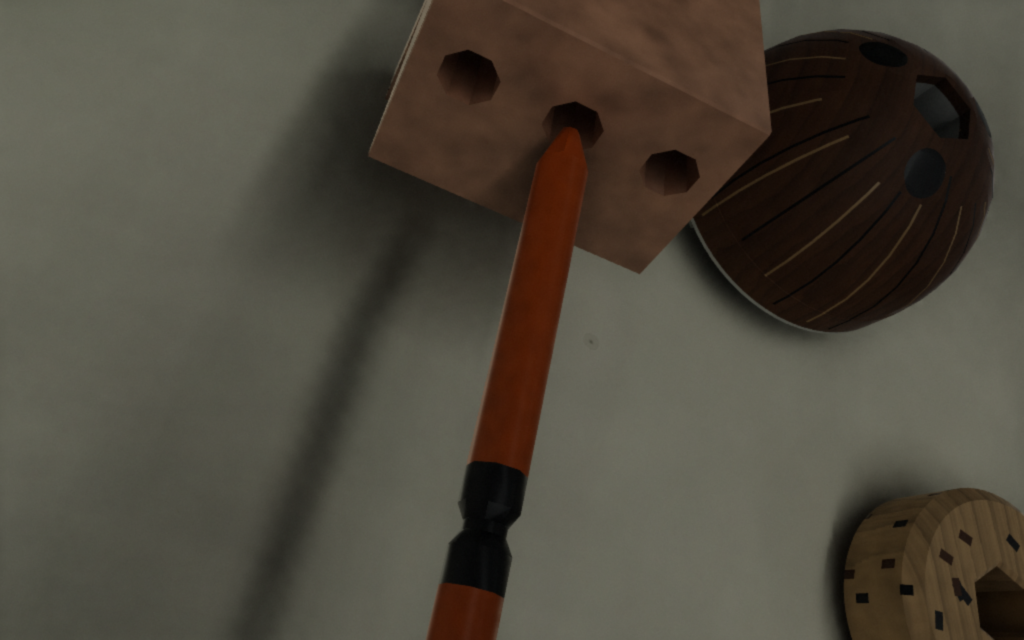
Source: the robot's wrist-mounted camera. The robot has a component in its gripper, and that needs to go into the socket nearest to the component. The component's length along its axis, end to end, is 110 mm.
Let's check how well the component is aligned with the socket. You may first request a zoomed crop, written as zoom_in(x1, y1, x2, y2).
zoom_in(430, 20, 730, 320)
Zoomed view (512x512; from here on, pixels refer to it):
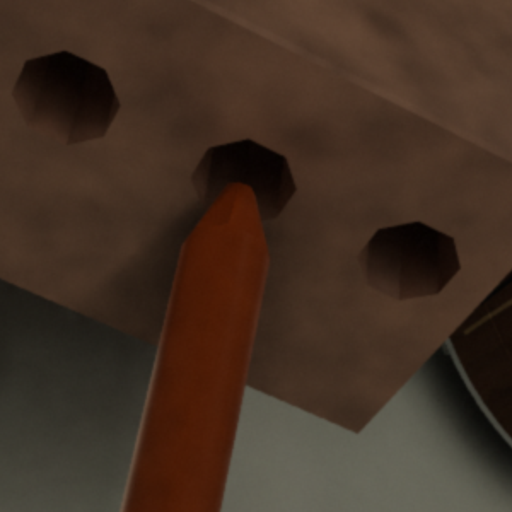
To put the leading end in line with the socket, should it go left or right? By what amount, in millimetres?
0 mm
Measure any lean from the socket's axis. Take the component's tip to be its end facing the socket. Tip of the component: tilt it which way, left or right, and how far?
3° to the left
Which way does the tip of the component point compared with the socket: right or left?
Right
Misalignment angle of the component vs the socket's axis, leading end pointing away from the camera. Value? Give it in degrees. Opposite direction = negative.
-12
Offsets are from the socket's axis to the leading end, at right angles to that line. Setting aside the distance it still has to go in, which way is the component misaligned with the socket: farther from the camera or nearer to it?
Farther
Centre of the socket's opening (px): [243, 183]
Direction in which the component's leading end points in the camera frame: [0.20, -0.88, 0.44]
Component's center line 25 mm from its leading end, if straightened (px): [204, 420]
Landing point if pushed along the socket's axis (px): [239, 189]
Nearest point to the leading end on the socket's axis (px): [242, 186]
